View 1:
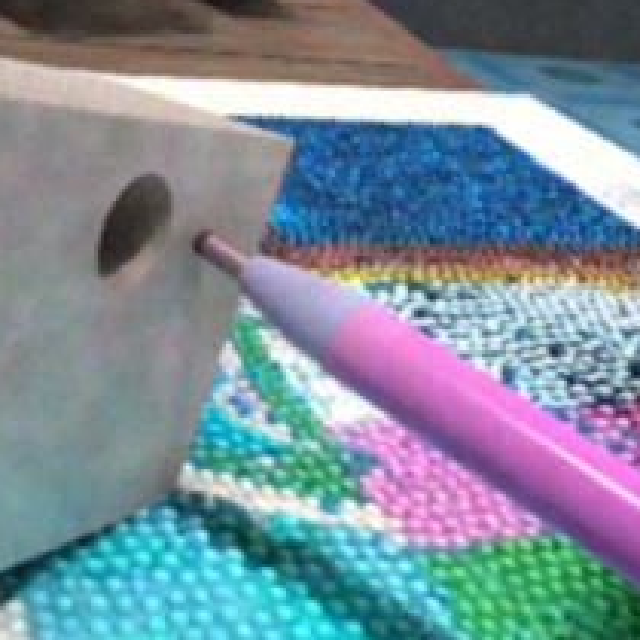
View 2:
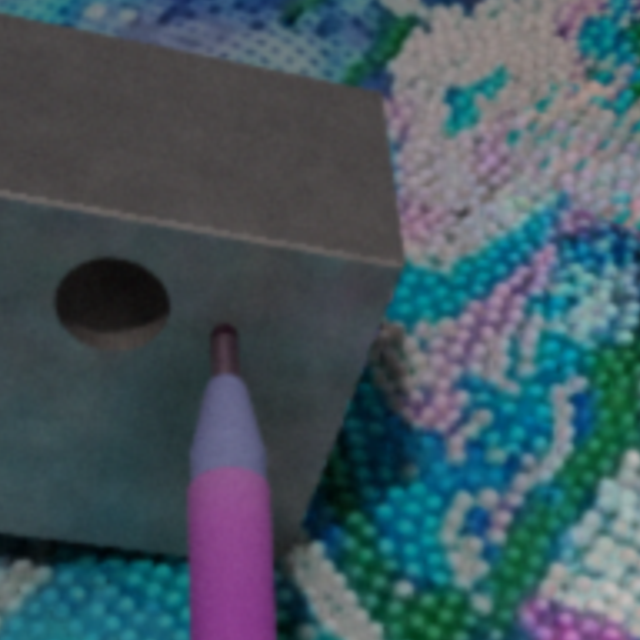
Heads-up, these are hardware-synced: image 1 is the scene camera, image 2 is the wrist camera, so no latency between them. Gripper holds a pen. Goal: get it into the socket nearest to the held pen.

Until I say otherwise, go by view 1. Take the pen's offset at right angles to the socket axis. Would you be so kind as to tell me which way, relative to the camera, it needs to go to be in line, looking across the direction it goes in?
Toward the camera

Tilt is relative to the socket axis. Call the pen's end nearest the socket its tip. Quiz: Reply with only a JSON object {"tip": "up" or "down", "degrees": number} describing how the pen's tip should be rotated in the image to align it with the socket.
{"tip": "down", "degrees": 10}

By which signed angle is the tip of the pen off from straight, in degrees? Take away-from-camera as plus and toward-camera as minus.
-4°

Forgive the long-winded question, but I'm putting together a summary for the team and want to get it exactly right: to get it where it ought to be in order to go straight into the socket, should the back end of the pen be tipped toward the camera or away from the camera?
Toward

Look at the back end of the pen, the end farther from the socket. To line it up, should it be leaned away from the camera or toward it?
Toward it
